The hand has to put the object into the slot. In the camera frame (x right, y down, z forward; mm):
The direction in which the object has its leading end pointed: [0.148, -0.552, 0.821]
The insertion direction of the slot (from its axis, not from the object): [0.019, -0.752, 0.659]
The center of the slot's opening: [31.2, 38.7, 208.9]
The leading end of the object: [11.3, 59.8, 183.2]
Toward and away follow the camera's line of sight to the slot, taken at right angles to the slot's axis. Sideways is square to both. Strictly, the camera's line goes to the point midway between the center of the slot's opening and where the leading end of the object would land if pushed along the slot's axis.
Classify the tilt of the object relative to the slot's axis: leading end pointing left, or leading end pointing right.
Right
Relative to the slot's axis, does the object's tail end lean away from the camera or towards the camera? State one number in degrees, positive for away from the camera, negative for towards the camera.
-16
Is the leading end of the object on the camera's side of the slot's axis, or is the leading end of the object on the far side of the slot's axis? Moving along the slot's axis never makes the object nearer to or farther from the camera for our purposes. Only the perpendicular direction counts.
Camera's side
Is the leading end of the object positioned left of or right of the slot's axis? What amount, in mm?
18.6 mm left
